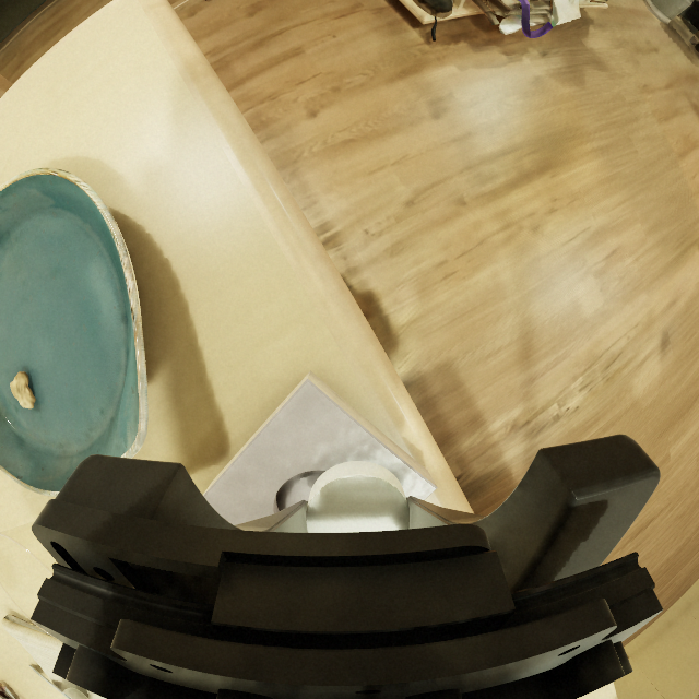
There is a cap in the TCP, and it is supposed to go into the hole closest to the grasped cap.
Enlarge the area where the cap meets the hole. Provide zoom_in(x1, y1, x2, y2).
zoom_in(160, 310, 480, 630)
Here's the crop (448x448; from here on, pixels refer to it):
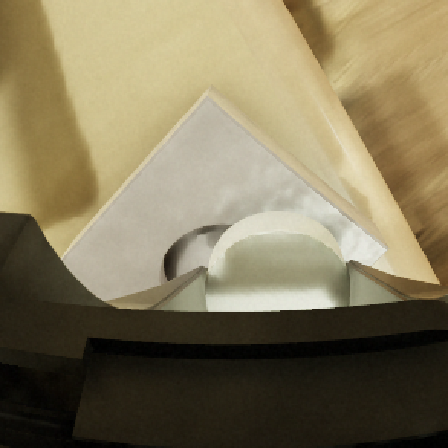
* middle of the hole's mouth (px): (225, 282)
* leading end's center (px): (276, 272)
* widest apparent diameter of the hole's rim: 133 px
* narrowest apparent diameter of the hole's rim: 108 px
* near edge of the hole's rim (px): (222, 224)
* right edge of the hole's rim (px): (292, 280)
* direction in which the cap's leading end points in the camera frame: [-0.01, -0.03, 1.00]
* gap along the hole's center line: 8.3 mm
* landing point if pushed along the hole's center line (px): (275, 260)
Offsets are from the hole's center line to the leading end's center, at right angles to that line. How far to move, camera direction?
8.9 mm away from the camera.
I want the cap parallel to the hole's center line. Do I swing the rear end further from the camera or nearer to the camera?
further
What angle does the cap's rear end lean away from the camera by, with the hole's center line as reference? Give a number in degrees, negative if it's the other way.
-5
